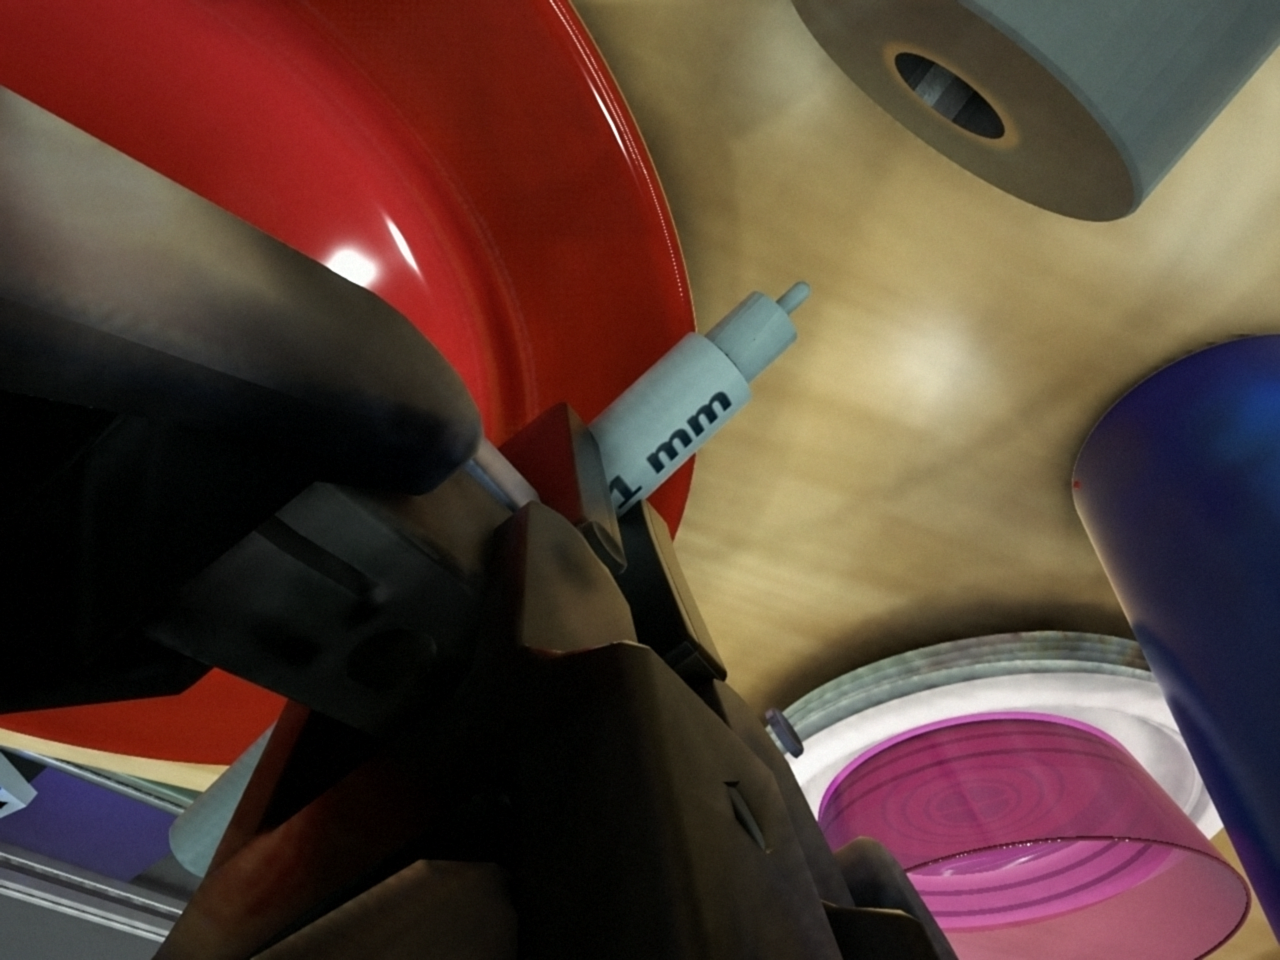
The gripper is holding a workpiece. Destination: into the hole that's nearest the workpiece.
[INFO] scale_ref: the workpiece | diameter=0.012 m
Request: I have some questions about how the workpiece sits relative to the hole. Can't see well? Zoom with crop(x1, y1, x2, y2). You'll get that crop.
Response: crop(420, 0, 1090, 670)
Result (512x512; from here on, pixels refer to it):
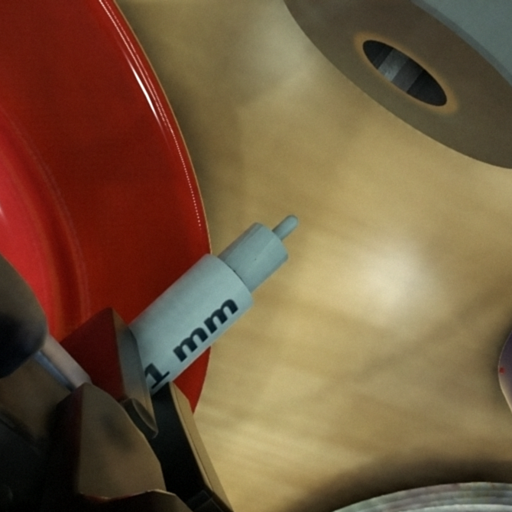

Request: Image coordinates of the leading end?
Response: (296, 217)

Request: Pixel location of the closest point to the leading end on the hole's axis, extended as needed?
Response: (296, 215)

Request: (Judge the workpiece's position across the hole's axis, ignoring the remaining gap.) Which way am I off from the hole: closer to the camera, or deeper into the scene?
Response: Deeper into the scene.

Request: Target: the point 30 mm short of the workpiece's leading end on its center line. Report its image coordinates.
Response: (171, 333)

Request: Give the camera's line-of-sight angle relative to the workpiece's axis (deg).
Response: 66°

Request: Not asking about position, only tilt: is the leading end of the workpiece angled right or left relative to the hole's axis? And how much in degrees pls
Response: Right, 9°

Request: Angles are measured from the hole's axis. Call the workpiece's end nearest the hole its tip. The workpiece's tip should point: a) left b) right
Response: a

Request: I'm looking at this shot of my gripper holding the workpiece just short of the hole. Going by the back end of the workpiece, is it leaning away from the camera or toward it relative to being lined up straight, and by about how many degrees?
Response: Toward the camera, 23°

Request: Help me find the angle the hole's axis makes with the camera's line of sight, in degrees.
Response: 75°

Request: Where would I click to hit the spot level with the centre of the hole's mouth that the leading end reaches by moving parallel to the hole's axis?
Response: (398, 83)

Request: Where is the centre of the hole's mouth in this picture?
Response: (403, 74)

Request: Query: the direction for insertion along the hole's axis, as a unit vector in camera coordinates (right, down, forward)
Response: [0.58, -0.77, -0.27]
